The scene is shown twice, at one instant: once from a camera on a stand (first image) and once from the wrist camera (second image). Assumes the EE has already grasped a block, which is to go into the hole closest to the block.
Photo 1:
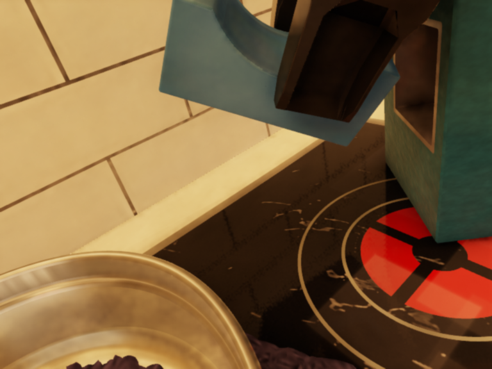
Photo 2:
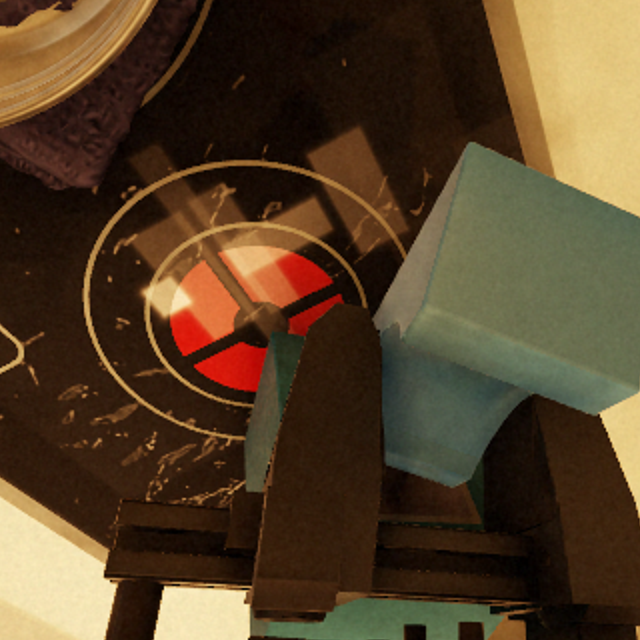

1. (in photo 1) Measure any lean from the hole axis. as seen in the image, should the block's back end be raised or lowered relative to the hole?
it should be lowered.

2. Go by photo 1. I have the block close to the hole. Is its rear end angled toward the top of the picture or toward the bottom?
Top

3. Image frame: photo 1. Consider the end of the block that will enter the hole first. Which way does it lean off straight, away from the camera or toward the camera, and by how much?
Away from the camera, 18°

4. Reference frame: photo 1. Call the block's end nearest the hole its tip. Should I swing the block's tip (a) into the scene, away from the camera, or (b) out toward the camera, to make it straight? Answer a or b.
b

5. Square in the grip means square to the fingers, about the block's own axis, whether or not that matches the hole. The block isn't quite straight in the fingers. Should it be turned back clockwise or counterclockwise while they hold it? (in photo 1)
It should be turned back counterclockwise, 12 degrees.

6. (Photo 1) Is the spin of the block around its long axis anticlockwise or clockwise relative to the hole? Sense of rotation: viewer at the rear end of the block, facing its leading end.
clockwise
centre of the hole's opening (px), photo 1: (412, 77)
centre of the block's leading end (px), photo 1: (362, 88)
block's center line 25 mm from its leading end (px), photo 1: (292, 64)
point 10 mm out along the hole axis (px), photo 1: (379, 83)
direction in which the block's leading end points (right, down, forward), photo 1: [0.95, 0.24, 0.21]
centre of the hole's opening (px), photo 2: (387, 459)
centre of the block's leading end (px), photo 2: (407, 409)
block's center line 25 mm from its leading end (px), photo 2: (447, 367)
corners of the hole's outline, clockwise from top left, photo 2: (308, 406), (433, 419), (472, 517), (325, 511)
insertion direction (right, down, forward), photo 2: [-0.32, 0.78, 0.54]
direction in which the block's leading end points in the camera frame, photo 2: [-0.28, 0.35, 0.89]
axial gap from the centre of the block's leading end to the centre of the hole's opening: 15.3 mm
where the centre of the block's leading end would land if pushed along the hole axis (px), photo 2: (386, 458)
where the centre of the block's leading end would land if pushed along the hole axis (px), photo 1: (412, 78)
